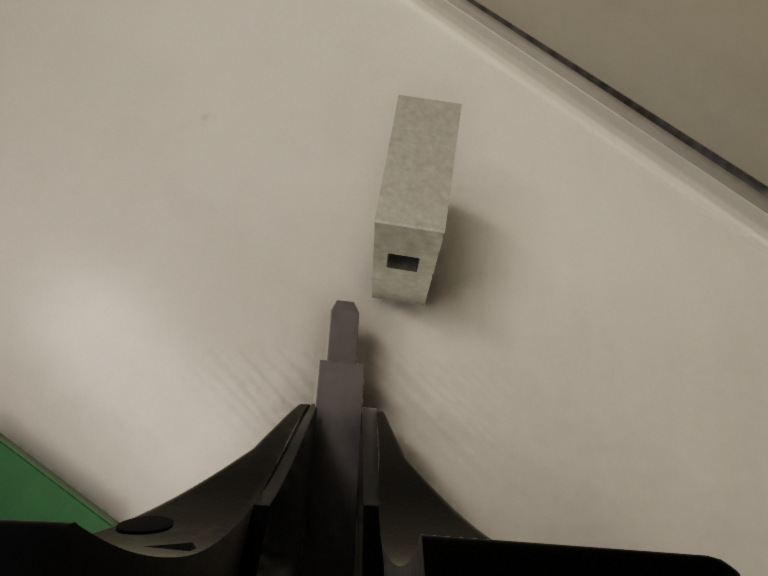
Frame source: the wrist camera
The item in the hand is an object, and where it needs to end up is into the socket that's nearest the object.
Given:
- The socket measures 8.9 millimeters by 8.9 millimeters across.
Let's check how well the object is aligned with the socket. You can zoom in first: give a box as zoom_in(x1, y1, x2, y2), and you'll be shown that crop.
zoom_in(240, 190, 480, 430)
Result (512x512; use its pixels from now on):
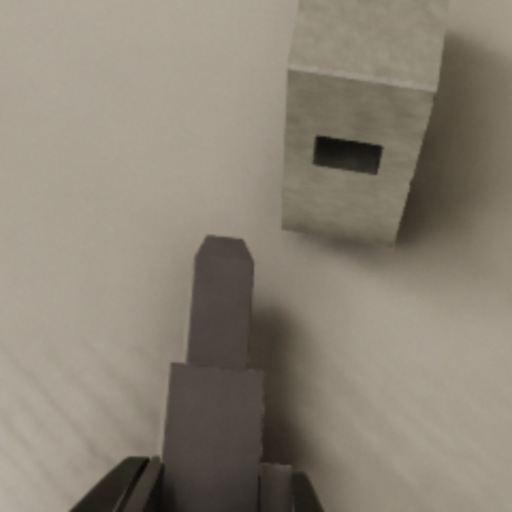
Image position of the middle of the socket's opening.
(346, 155)
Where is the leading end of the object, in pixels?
(223, 243)
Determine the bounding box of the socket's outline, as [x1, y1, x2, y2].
[312, 134, 383, 175]
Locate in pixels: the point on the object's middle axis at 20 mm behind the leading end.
(212, 381)
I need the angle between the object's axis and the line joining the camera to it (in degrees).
63°
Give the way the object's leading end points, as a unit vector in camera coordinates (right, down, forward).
[0.03, -0.88, 0.48]
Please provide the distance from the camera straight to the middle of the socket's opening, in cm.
15.5 cm
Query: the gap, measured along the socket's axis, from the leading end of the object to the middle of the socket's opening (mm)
10.3 mm
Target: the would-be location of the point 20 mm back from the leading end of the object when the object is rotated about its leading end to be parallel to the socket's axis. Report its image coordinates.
(194, 384)
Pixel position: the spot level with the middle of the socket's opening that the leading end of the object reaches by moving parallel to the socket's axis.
(236, 176)
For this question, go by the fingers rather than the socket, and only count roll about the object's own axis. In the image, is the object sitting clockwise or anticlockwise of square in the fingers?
clockwise
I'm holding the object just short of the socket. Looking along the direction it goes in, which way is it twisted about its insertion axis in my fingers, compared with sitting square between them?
Clockwise
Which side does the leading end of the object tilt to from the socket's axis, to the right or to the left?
Left
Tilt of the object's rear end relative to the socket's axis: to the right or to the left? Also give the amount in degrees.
Right, 7°
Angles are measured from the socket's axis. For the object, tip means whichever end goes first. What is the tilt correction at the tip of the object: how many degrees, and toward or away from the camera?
5° toward the camera
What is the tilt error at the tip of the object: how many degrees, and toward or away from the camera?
5° away from the camera
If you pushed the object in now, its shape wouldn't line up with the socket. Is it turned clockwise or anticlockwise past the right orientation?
It's turned clockwise past it.
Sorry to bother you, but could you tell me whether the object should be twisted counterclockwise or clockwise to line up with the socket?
Counterclockwise
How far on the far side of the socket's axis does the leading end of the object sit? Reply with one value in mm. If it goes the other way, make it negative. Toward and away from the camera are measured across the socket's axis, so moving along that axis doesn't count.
13.0
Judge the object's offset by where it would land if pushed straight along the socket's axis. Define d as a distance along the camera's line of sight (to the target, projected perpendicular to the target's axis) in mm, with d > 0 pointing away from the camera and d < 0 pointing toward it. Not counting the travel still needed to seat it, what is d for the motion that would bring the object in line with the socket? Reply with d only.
-13.0
